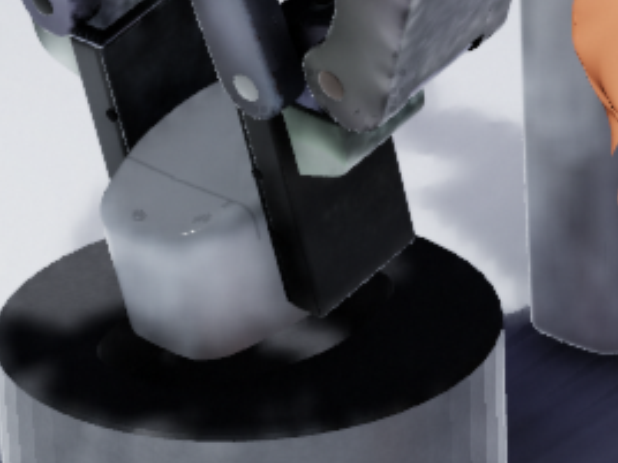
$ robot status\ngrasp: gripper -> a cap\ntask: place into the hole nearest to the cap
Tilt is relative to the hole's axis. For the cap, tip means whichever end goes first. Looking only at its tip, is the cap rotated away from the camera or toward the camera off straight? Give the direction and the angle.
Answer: Away from the camera, 13°
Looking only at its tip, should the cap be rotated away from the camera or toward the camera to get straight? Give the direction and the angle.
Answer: Toward the camera, 13°
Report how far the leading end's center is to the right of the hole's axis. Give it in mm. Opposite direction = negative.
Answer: 3.5
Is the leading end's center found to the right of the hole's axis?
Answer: yes
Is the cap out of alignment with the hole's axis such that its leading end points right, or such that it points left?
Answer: right
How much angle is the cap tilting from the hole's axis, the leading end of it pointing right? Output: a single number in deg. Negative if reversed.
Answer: 9
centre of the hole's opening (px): (246, 317)
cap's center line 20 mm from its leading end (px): (240, 154)
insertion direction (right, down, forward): [0.06, 0.92, 0.40]
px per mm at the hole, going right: 6.7
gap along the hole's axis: 9.3 mm
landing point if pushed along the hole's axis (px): (269, 314)
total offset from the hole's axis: 3.5 mm
